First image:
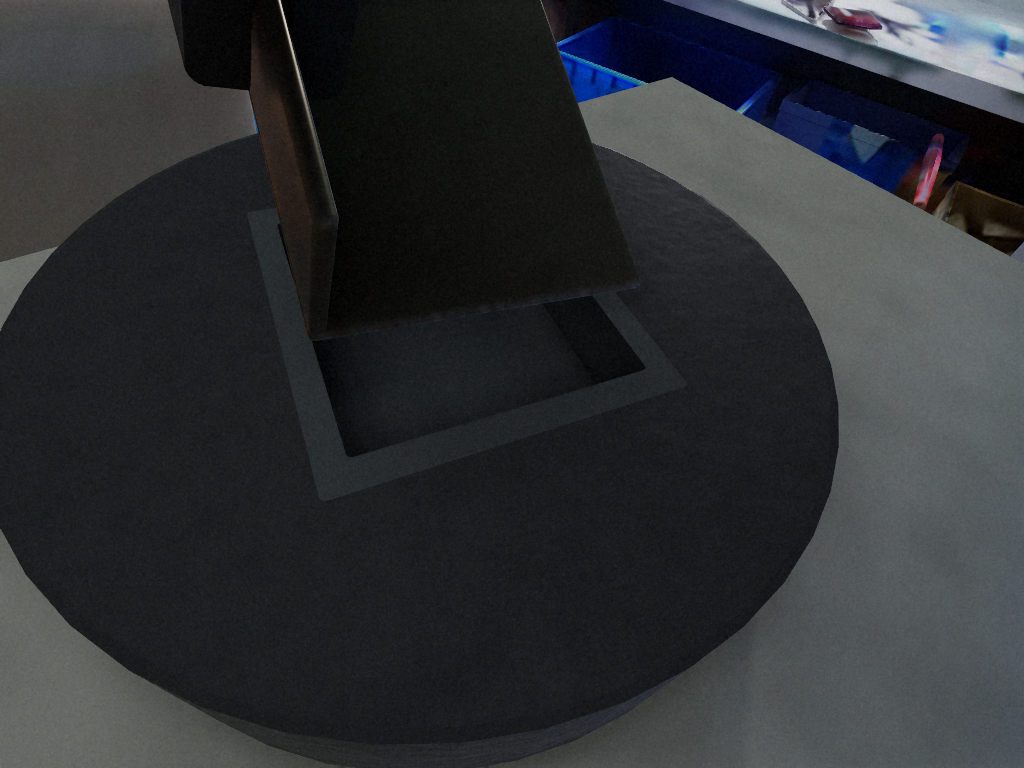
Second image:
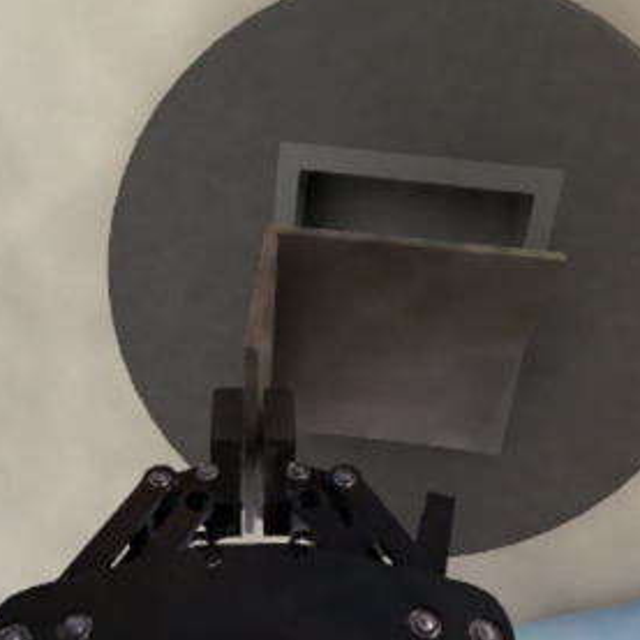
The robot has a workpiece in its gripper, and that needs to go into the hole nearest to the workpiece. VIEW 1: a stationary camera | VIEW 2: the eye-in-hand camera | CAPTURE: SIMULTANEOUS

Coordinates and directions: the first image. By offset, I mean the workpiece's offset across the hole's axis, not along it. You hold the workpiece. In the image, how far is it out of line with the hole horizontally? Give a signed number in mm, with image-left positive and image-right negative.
+2.2 mm
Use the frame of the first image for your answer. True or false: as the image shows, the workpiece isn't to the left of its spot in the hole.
False
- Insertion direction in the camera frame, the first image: [-0.10, 0.63, 0.77]
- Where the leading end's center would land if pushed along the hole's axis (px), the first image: (440, 291)
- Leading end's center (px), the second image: (388, 349)
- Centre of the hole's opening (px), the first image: (448, 291)
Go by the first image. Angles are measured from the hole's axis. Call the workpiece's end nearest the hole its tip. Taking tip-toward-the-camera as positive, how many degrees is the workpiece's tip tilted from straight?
-24 degrees
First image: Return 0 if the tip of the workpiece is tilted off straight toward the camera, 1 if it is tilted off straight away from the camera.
1
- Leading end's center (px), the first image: (439, 136)
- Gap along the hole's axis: 42.4 mm
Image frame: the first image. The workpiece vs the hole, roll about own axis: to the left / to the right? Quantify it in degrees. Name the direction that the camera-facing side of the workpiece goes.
Left, 1°
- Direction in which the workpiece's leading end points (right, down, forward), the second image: [0.10, -0.72, 0.69]
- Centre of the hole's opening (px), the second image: (395, 306)
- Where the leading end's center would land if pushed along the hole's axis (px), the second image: (389, 304)
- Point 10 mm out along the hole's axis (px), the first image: (448, 261)
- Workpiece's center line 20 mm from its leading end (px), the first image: (464, 62)
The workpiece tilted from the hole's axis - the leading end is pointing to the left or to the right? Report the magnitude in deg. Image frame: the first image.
Left, 13°
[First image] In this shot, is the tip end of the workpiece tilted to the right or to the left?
It's tilted to the left.
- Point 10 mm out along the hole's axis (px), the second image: (395, 316)
